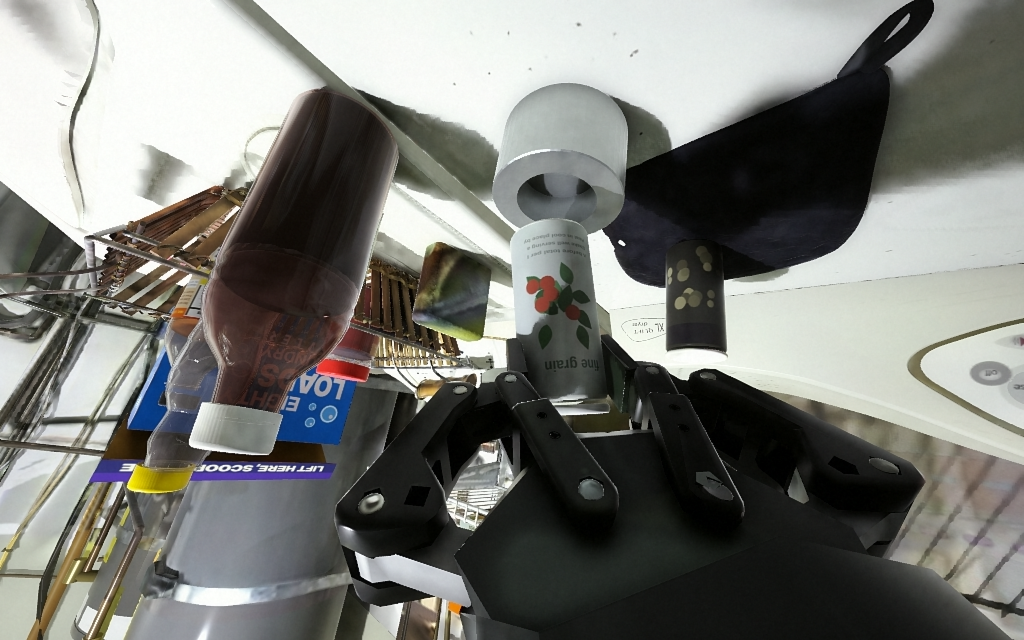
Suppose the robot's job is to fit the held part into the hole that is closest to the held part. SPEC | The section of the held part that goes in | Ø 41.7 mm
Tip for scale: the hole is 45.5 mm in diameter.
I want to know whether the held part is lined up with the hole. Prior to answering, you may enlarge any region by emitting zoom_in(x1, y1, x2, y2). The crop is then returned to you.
zoom_in(350, 30, 760, 440)
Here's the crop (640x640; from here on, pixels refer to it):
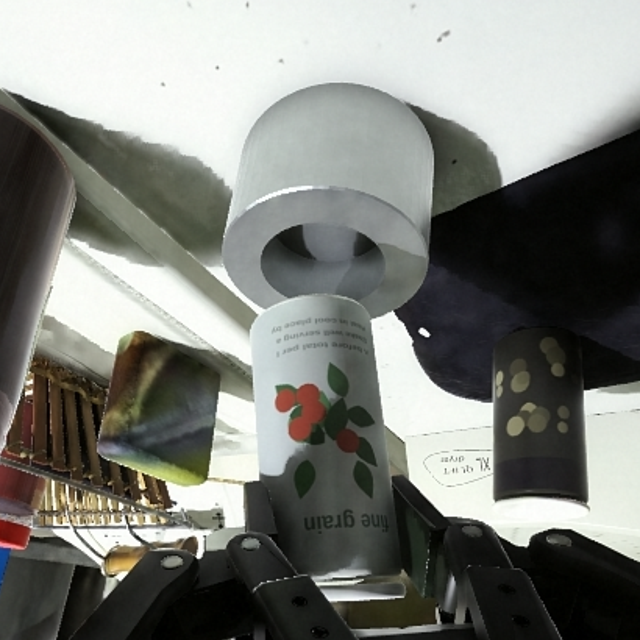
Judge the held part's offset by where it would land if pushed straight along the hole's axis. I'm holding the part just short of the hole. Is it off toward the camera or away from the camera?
It's off toward the camera.
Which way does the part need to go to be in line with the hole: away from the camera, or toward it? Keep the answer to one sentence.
It needs to go away from the camera.
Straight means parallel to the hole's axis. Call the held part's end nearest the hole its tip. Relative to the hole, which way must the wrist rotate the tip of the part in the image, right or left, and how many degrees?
Right, 11 degrees
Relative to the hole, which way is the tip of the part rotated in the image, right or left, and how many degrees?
Left, 11 degrees
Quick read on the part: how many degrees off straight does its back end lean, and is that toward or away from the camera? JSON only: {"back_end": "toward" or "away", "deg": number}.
{"back_end": "away", "deg": 5}
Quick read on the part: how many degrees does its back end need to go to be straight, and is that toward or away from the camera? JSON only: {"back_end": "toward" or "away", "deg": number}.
{"back_end": "toward", "deg": 5}
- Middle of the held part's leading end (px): (309, 323)
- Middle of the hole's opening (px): (321, 269)
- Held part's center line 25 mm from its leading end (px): (314, 391)
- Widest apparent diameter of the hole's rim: 126 px
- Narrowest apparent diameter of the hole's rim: 83 px
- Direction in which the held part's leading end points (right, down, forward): [-0.04, -0.97, 0.25]
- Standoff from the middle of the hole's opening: 25 mm
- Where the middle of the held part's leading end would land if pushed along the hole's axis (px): (317, 264)
